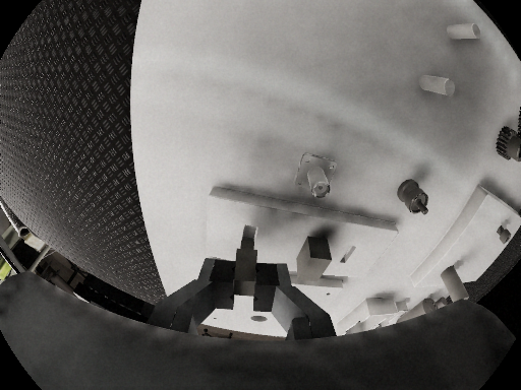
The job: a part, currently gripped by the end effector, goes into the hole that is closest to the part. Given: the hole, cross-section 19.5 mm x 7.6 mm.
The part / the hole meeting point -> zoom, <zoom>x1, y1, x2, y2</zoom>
<zoom>190, 200, 300, 310</zoom>
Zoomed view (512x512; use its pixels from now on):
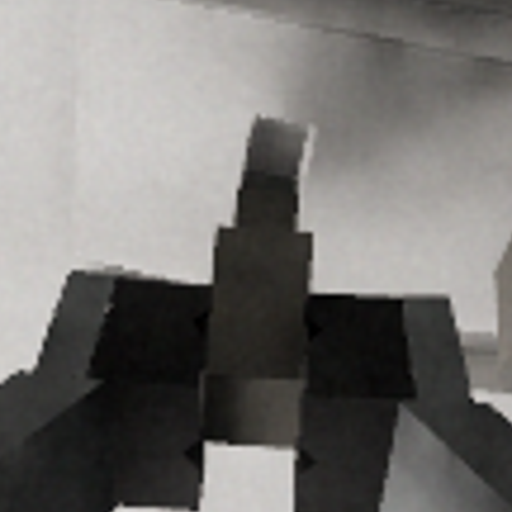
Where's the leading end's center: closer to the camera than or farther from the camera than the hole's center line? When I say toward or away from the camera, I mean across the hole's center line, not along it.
farther
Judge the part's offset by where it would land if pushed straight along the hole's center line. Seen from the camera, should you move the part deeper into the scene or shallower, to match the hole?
Shallower
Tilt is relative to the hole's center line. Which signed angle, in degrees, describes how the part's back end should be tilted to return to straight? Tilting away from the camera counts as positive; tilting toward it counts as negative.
+14.4°
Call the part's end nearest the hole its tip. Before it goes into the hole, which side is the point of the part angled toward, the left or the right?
It's angled toward the left.
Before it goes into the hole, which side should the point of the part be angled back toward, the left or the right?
It should be angled back toward the right.
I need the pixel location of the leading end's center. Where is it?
(263, 256)
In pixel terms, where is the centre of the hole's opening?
(272, 178)
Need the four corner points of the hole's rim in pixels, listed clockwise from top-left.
(253, 115), (317, 127), (289, 234), (232, 223)
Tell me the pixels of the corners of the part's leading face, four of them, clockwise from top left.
(237, 188), (298, 193), (287, 318), (231, 314)
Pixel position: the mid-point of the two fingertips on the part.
(257, 327)
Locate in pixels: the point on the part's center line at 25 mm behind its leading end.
(252, 409)
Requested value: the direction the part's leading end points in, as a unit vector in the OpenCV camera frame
[-0.01, -0.33, 0.94]
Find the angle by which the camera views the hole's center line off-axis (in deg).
45.9°
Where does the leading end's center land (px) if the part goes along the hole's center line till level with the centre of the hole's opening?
(275, 188)
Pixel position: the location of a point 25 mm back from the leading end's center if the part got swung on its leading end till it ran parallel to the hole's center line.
(233, 443)
